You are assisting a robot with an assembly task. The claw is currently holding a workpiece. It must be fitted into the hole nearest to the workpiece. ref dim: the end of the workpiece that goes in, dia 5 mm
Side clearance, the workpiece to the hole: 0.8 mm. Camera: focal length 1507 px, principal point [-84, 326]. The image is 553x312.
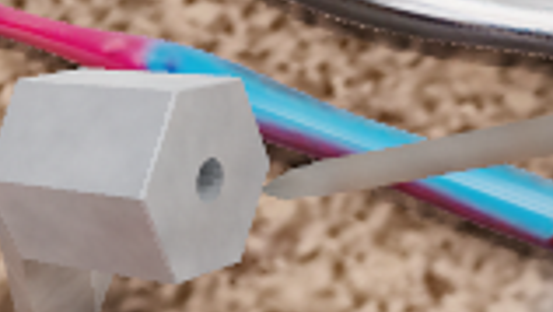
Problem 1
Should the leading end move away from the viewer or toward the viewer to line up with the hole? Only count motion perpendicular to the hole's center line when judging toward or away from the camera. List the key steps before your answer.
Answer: Leading end at [263, 189], hole at [210, 180]
Gap along the axis ≈ 4.5 mm
Pushed straight in, it lands at [237, 186]
Its miss has a component of 28.0 px away from the viewer
Scale that way ≈ 3.82 px/mm
Offset = 28.0 / 3.82 = 7.3 mm
Final answer: toward
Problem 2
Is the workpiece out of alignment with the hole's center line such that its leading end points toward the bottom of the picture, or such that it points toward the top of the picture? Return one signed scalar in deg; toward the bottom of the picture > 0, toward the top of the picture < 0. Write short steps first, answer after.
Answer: Leading end at [263, 189]
30 mm back along its center line: [446, 154]
If it were straight, that would be at [458, 211]
The difference has a component of 55.3 px toward the top of the picture
At about 7.67 px/mm, that's 55.3 / 7.67 = 7.2 mm
Its tail end leans asin(7.2 / 30) = 14° that way, so its leading end points toward the bottom of the picture
Final answer: 14
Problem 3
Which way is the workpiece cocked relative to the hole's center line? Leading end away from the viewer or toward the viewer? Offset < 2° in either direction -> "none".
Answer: away
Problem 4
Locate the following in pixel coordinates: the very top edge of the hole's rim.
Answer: [213, 157]
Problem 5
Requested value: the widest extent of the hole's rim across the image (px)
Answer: 46
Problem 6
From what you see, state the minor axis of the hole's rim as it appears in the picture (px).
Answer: 26
